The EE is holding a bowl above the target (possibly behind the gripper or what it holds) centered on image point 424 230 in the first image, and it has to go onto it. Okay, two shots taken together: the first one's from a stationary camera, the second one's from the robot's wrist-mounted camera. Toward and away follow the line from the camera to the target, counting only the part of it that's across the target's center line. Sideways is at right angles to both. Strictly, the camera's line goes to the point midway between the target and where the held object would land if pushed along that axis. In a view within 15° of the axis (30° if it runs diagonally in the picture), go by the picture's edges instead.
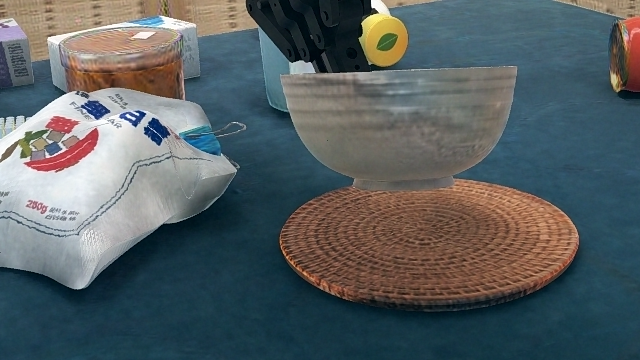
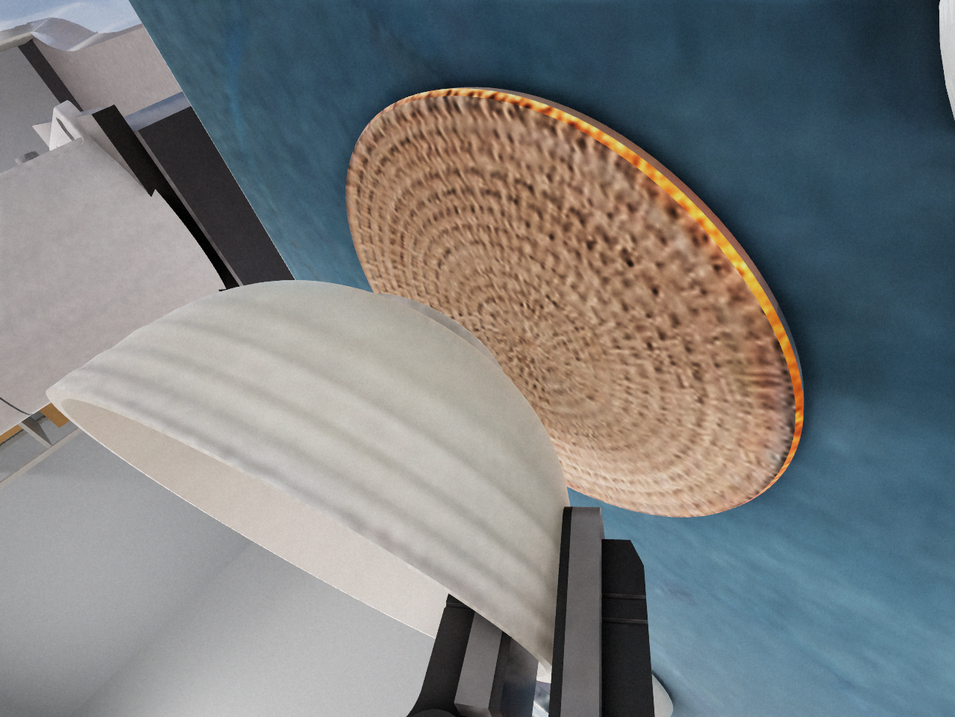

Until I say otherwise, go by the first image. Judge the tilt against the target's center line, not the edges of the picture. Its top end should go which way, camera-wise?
Toward the camera.

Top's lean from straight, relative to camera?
15° away from the camera.

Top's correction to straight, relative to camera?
15° toward the camera.

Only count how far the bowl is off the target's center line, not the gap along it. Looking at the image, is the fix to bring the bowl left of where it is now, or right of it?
The fix is to bring it right.

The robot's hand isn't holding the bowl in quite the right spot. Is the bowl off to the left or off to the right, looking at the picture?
It's off to the left.

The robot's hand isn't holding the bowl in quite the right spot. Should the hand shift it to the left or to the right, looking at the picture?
It should shift it to the right.

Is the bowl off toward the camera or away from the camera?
toward the camera
